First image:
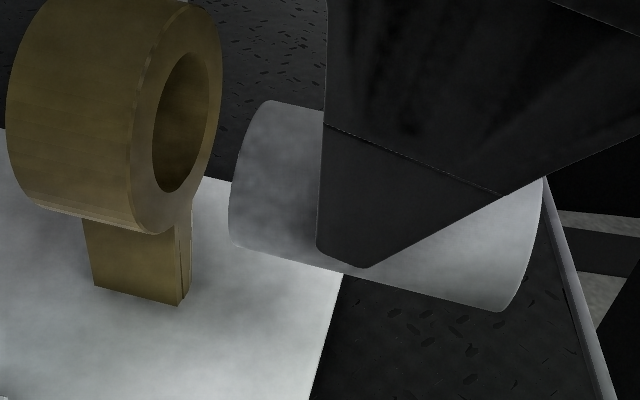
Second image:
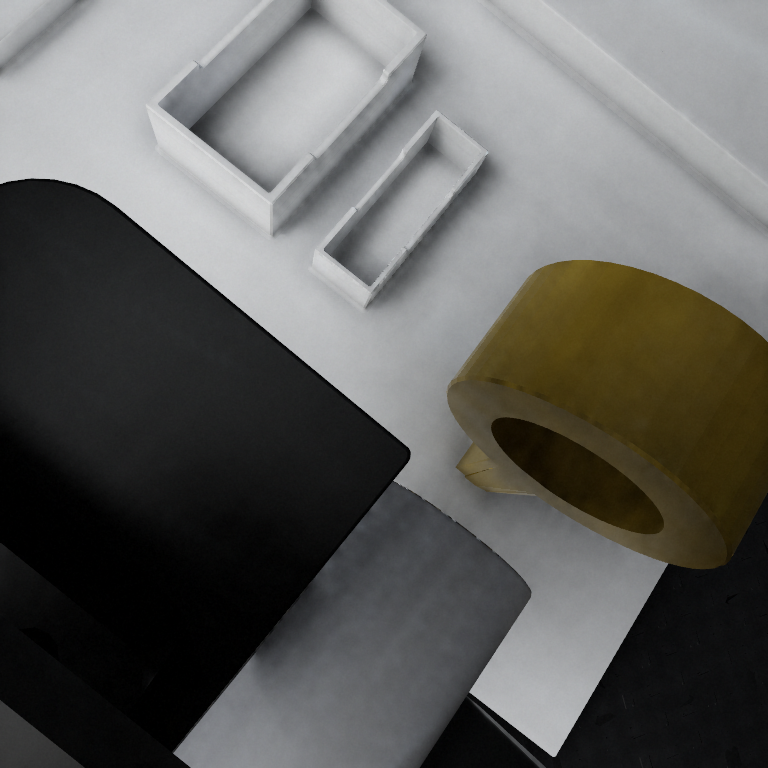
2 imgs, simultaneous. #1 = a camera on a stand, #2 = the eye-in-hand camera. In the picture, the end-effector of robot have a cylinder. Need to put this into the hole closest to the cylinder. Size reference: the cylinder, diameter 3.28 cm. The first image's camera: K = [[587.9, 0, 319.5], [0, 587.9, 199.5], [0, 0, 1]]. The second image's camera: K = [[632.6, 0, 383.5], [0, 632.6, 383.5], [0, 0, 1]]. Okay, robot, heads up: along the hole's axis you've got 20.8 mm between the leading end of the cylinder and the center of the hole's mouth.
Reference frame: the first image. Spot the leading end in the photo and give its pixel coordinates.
x=251, y=172

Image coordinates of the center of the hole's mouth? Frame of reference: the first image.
x=183, y=123

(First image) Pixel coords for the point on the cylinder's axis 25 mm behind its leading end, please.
x=361, y=199

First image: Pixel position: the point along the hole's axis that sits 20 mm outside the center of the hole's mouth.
x=263, y=141

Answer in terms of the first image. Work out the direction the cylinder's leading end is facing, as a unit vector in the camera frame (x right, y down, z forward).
[-0.97, -0.23, 0.11]

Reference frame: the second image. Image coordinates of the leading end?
x=452, y=531

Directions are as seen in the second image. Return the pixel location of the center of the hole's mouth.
x=571, y=476

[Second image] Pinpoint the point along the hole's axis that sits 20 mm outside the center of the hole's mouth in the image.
x=510, y=569

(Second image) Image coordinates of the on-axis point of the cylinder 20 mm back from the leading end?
x=382, y=630

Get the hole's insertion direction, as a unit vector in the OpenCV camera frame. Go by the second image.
[0.59, -0.77, 0.24]

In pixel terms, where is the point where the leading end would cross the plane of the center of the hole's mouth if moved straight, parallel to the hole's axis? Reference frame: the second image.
x=517, y=436

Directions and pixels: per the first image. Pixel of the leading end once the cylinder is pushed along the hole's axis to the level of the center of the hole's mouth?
x=162, y=152

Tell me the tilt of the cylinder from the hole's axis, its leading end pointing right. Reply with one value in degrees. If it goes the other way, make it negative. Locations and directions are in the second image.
1

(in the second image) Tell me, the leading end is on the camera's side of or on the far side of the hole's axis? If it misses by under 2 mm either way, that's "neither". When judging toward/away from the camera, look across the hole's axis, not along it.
camera's side

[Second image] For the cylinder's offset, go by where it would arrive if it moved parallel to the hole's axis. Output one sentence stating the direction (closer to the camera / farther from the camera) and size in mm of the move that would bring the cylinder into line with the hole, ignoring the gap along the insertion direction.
Move it 2.4 mm farther from the camera.

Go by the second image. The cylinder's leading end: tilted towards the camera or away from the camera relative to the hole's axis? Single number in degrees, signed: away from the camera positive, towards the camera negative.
0

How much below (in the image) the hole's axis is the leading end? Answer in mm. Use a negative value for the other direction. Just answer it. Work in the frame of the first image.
7.6
